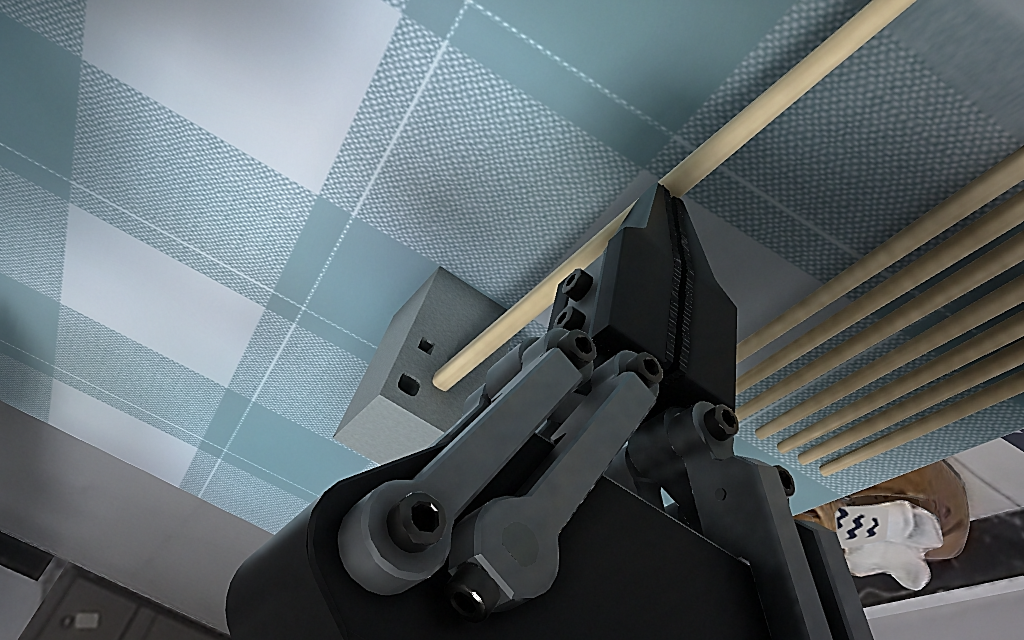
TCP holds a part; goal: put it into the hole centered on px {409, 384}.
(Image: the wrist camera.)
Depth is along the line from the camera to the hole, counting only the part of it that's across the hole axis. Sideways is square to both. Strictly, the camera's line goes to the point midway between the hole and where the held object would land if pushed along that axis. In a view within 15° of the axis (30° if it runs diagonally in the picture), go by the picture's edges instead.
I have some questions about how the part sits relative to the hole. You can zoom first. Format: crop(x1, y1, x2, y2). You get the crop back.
crop(360, 300, 520, 460)
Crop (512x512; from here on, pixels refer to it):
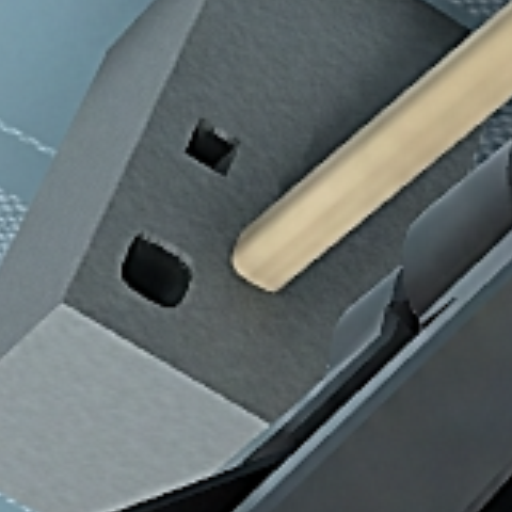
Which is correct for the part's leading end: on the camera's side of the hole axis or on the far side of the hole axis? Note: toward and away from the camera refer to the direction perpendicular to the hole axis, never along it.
Far side
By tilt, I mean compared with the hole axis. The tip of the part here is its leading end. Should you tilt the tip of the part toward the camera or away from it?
away
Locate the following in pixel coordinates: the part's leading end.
(257, 262)
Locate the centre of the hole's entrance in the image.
(158, 269)
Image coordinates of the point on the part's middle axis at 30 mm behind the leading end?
(438, 110)
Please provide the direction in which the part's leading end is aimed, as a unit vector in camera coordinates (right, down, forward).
[-0.57, 0.48, 0.66]
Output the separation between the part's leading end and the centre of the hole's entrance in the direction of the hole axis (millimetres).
1.4 mm
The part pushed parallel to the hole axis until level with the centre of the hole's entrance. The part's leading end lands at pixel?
(251, 268)
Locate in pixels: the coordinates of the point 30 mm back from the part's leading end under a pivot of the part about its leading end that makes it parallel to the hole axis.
(418, 126)
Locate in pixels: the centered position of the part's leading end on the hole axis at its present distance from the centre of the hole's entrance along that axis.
(164, 263)
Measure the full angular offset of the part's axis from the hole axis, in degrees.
6 degrees
